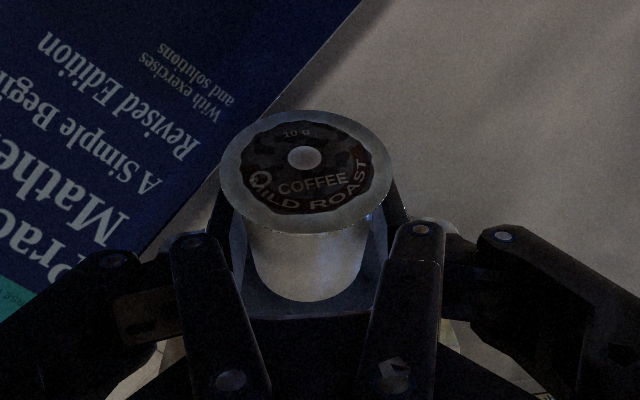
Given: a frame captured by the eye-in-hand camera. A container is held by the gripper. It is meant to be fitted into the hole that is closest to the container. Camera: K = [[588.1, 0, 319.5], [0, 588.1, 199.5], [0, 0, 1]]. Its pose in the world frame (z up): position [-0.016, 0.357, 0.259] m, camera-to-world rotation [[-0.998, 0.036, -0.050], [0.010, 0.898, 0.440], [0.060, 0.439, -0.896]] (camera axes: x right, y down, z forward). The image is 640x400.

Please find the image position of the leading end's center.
[308, 257]

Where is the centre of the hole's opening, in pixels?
[324, 262]

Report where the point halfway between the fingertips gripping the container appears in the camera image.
[308, 206]

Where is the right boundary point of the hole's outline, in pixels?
[390, 269]

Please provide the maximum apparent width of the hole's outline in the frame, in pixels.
131 px

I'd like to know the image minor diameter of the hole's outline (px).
110 px

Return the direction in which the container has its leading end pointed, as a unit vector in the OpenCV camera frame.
[0.00, 0.66, 0.75]

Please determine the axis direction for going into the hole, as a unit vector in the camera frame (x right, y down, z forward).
[-0.06, 0.63, 0.77]

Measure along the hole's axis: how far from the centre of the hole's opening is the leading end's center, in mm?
4 mm

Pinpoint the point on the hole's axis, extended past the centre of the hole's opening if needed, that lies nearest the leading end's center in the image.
[325, 256]

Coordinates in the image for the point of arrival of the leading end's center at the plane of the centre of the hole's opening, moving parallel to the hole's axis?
[307, 263]

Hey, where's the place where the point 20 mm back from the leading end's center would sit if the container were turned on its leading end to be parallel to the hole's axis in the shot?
[311, 222]

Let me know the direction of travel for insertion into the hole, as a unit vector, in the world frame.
[0.05, 0.91, -0.42]

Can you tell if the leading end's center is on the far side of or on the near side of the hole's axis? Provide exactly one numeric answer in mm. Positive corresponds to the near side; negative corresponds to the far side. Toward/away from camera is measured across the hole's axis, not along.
1

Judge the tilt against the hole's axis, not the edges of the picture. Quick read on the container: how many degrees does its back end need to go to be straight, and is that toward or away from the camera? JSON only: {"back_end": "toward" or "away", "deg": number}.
{"back_end": "toward", "deg": 2}

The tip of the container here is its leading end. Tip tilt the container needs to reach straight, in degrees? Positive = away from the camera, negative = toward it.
+2°

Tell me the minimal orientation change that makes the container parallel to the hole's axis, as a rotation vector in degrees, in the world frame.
[-2, -1, -3]

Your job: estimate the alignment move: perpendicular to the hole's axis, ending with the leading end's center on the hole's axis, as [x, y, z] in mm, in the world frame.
[-6.0, 0.1, -0.4]

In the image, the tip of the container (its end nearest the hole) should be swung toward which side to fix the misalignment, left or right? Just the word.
left

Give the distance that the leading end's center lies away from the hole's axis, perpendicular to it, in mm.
6 mm
